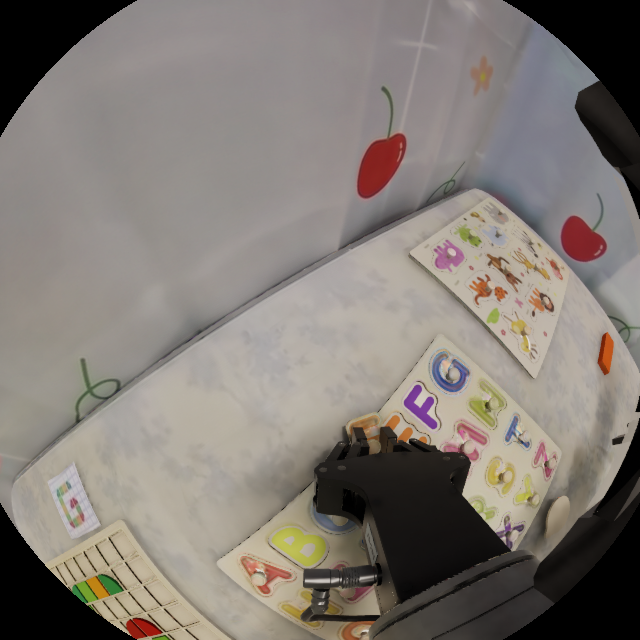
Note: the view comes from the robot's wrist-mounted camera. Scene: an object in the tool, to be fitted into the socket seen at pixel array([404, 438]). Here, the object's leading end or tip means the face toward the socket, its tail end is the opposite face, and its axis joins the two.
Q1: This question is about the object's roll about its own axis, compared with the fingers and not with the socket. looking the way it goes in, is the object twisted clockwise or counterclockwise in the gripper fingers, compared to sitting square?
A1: counterclockwise
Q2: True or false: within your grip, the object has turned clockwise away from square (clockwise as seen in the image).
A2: False
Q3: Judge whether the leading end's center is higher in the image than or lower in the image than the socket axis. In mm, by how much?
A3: 0 mm
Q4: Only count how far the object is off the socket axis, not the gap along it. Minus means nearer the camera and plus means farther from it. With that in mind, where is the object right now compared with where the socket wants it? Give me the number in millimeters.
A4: -31 mm
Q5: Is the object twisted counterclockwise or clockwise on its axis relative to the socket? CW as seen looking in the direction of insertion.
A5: clockwise
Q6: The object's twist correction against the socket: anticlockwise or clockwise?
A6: The twist correction is anticlockwise.
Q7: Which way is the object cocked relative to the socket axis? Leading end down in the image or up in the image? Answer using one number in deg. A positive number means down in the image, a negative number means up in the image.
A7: -5
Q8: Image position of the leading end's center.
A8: [370, 442]
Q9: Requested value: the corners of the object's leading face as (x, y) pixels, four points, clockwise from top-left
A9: [343, 422], [378, 409], [397, 460], [362, 475]
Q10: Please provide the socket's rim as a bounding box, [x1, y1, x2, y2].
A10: [372, 407, 434, 468]
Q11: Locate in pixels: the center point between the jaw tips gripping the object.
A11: [370, 437]
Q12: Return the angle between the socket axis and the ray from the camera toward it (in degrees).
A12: 21
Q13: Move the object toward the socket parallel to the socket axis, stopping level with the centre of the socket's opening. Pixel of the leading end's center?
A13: [369, 442]
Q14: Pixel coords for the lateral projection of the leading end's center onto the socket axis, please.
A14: [407, 437]
